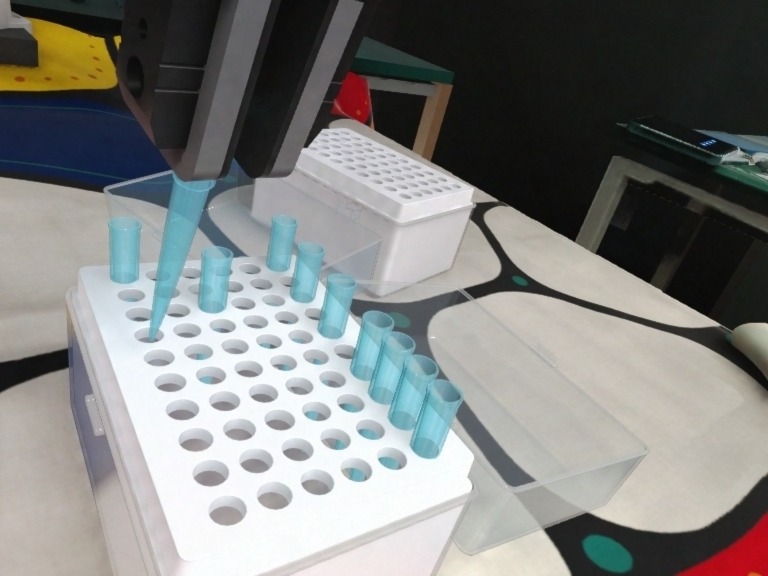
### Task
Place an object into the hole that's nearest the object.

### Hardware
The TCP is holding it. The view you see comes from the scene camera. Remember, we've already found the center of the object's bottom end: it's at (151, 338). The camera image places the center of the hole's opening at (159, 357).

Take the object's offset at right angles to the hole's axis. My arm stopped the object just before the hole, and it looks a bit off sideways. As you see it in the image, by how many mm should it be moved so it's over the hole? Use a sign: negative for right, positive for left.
-2 mm

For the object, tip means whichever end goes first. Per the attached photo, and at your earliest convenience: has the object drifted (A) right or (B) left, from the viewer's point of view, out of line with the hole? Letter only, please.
B

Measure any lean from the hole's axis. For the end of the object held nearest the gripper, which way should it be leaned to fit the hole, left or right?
left

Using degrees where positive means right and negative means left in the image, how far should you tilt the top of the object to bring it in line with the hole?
-7°

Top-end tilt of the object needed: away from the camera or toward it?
The top end needs tilting 14° away from the camera.

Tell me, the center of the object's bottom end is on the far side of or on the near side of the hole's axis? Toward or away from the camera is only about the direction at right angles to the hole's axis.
near side

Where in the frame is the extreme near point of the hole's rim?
(158, 365)

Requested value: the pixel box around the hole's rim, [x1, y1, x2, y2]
[144, 348, 174, 365]

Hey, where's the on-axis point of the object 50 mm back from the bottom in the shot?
(191, 186)

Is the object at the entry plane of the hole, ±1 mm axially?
no

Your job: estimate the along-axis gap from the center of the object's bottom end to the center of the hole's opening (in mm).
7 mm

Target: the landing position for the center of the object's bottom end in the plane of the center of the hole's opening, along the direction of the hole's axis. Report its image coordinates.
(150, 359)
